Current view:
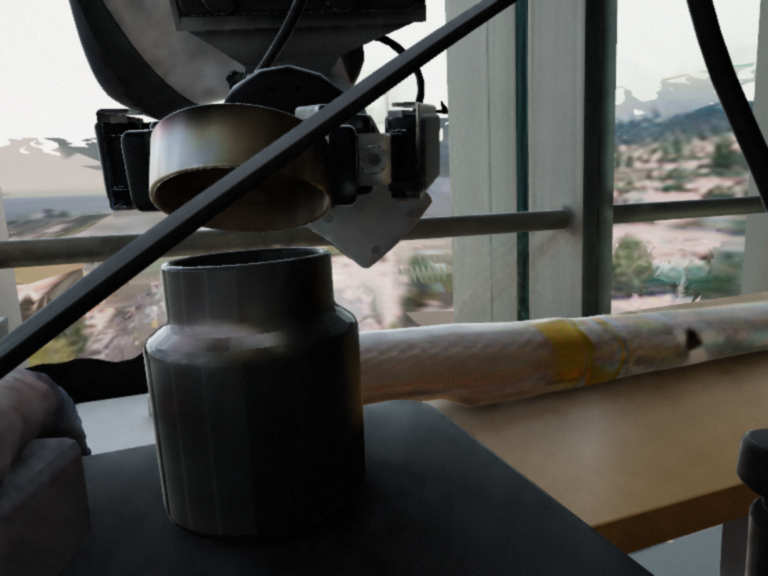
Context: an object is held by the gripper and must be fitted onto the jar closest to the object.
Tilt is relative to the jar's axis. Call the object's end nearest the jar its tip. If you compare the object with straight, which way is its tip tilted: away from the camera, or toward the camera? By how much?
Toward the camera, 21.8 degrees

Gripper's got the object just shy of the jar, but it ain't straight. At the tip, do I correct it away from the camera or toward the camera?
Away

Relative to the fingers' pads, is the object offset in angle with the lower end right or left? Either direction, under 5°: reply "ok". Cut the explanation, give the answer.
ok

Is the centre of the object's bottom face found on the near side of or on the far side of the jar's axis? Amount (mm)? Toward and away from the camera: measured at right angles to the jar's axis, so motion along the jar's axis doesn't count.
Unclear from this view: somewhere between 2.0 mm to the near side and 11.0 mm to the far side. A closer look or another angle would help.

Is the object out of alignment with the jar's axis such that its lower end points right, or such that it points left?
left

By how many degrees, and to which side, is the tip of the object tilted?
3.8° to the left

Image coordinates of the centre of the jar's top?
(249, 255)

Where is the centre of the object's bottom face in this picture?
(245, 204)

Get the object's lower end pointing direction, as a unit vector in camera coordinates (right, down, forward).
[0.07, 0.97, -0.22]

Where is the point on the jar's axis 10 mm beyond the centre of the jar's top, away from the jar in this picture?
(246, 219)

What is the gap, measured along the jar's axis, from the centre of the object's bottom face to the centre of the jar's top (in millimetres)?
13.9

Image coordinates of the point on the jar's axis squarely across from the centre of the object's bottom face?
(244, 204)

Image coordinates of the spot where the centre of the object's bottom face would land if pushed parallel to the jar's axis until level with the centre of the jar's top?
(250, 254)
